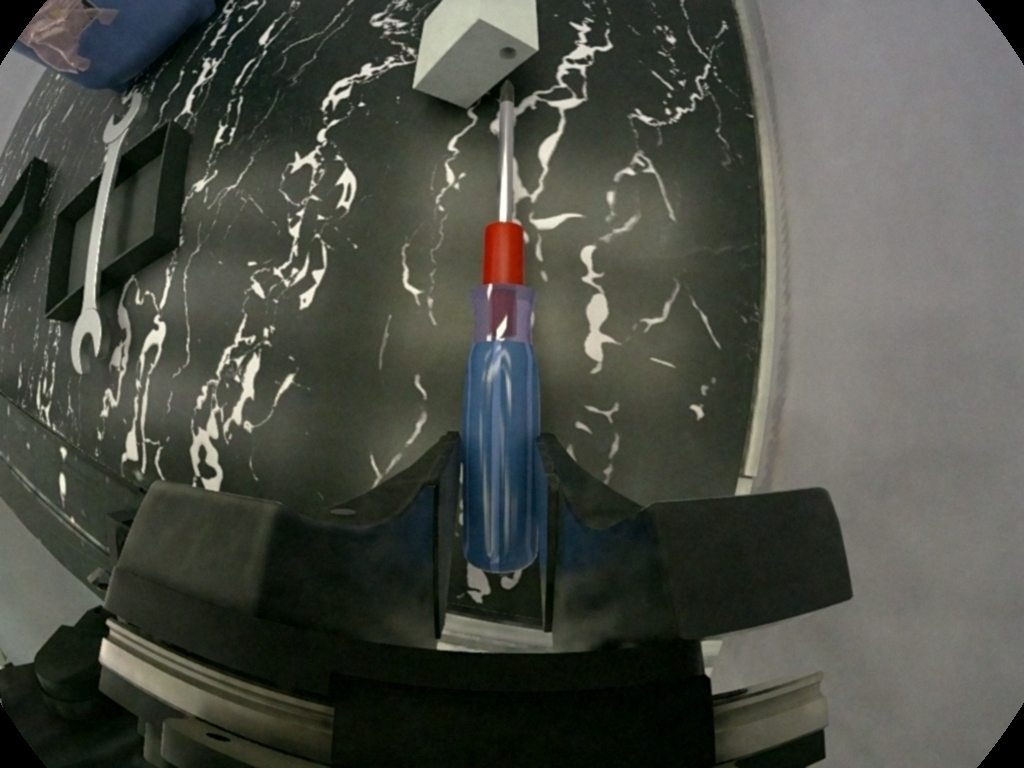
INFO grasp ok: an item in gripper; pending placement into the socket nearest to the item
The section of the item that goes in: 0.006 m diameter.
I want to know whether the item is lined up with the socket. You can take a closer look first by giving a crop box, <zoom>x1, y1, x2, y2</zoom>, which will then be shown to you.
<zoom>450, 20, 560, 130</zoom>
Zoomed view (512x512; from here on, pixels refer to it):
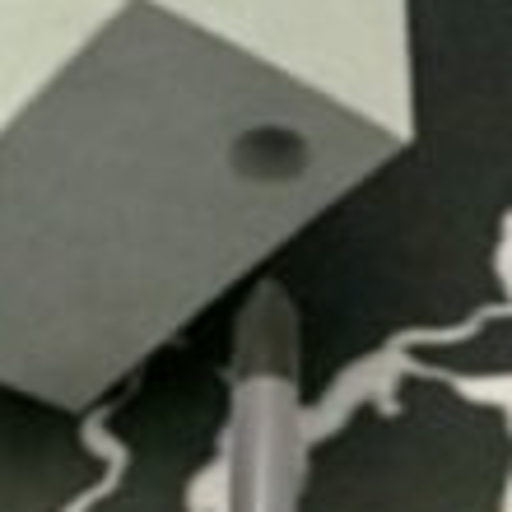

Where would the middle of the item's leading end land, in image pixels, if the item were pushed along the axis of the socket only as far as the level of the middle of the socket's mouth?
(268, 191)

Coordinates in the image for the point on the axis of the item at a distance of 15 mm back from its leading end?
(265, 388)

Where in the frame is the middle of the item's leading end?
(267, 281)

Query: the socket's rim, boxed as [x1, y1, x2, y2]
[226, 126, 312, 183]

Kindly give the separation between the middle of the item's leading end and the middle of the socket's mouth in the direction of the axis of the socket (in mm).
13.9

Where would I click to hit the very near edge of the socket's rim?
(269, 125)

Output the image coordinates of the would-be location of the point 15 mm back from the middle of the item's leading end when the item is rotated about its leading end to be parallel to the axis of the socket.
(267, 389)

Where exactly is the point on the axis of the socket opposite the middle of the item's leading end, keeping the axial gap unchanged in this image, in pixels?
(269, 245)

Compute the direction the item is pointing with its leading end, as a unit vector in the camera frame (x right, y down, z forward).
[0.01, -1.00, 0.05]

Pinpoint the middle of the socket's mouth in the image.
(269, 155)

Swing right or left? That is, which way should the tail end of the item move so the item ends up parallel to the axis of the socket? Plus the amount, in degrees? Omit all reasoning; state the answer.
0.8° right

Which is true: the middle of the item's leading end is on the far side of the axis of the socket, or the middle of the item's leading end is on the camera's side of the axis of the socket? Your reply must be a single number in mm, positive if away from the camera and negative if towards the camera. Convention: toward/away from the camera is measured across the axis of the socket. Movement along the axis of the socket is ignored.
5.3

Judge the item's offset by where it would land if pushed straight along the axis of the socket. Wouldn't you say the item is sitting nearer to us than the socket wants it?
No

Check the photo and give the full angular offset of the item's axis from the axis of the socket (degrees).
0.8
